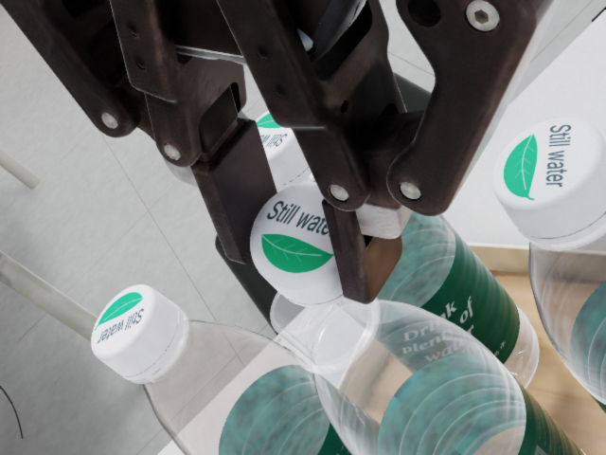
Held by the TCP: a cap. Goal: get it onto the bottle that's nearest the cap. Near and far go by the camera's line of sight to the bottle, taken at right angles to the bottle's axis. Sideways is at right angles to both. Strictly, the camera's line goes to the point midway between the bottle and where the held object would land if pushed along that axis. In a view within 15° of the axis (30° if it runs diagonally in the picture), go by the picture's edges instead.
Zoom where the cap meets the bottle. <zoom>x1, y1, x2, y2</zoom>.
<zoom>260, 150, 510, 400</zoom>
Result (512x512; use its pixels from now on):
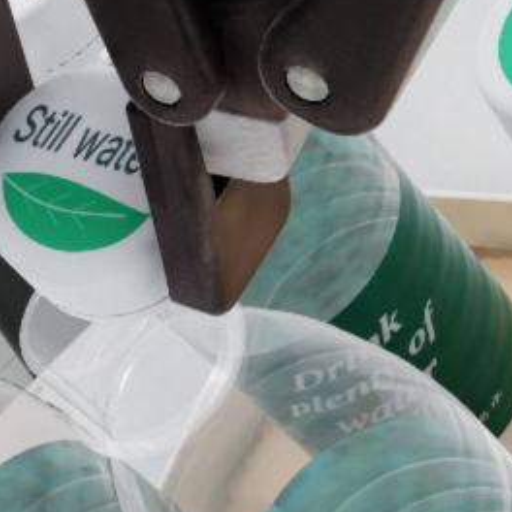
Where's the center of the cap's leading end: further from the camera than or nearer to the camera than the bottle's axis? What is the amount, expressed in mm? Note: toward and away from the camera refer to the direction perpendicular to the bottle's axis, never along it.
5.5 mm nearer
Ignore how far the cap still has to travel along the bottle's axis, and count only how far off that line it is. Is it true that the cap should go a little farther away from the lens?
Yes
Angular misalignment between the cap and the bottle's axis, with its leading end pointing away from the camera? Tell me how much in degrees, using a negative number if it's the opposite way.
22.5
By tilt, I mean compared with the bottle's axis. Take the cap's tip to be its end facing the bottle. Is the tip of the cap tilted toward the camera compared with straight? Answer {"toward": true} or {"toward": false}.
{"toward": false}
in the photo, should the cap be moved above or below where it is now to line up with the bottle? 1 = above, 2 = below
2
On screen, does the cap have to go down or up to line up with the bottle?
Down
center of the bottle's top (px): (88, 305)
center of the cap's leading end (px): (124, 211)
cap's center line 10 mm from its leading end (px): (98, 186)
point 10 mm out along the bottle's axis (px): (47, 268)
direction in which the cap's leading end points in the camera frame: [0.37, 0.37, 0.85]
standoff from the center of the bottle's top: 11.0 mm
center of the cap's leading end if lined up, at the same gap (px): (43, 265)
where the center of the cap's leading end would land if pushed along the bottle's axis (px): (168, 253)
